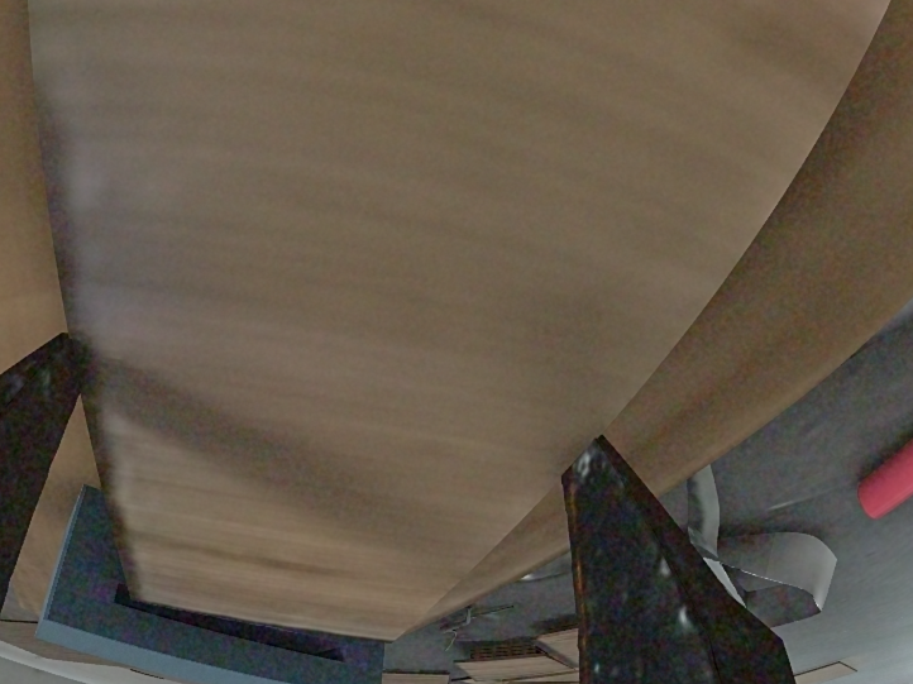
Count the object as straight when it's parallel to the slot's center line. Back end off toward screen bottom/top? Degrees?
Toward screen top, 13°
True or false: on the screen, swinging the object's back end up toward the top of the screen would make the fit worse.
True
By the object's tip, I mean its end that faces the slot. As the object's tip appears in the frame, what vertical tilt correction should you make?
Tip tilted up
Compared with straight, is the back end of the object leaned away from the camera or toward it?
Toward the camera
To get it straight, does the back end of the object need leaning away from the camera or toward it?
Away from the camera
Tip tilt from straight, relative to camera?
14° away from the camera.
